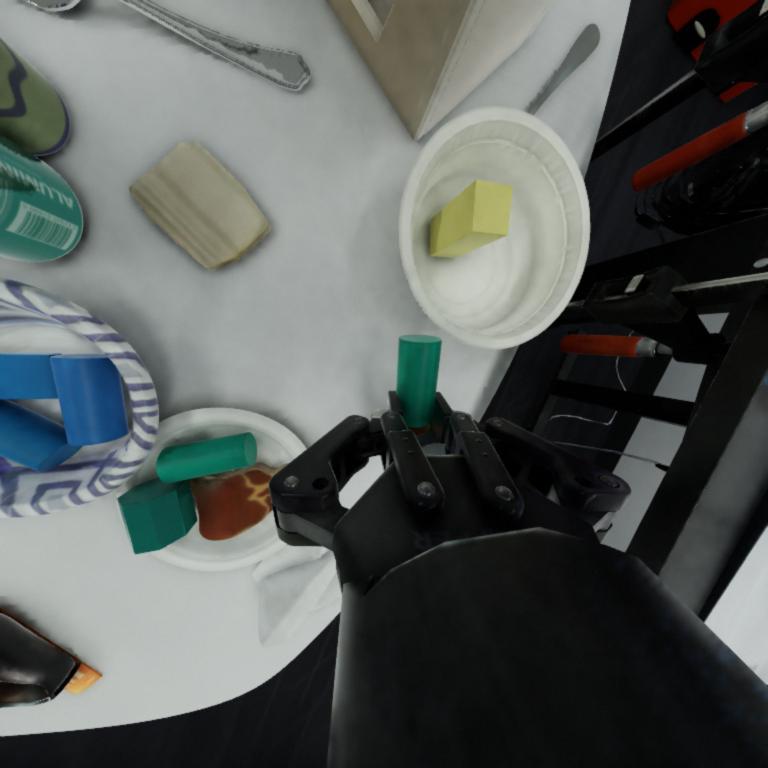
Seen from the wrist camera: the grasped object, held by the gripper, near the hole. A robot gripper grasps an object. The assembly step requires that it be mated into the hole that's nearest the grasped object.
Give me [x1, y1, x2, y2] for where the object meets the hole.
[310, 330, 460, 480]
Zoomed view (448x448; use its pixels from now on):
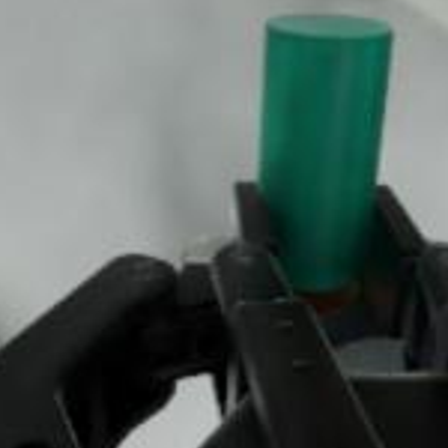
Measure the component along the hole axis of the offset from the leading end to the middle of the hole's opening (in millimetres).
5.1
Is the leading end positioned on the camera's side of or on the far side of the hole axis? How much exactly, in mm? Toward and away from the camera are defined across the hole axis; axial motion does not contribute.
0.2 mm to the camera's side
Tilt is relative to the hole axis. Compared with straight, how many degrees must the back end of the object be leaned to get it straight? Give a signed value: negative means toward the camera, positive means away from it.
-6°
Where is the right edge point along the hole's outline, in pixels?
x=358, y=281
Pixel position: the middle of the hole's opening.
x=300, y=276
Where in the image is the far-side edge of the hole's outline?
x=302, y=244
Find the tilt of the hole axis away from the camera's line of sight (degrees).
53
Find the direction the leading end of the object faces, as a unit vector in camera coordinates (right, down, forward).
[-0.02, 0.93, 0.37]
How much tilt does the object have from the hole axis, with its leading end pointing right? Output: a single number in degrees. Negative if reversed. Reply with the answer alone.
-1
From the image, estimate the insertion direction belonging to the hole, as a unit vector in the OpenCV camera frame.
[0.01, 0.89, 0.46]
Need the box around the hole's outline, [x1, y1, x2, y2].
[243, 244, 358, 314]
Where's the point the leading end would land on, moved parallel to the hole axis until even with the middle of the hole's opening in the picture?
x=308, y=277
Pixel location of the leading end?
x=309, y=261
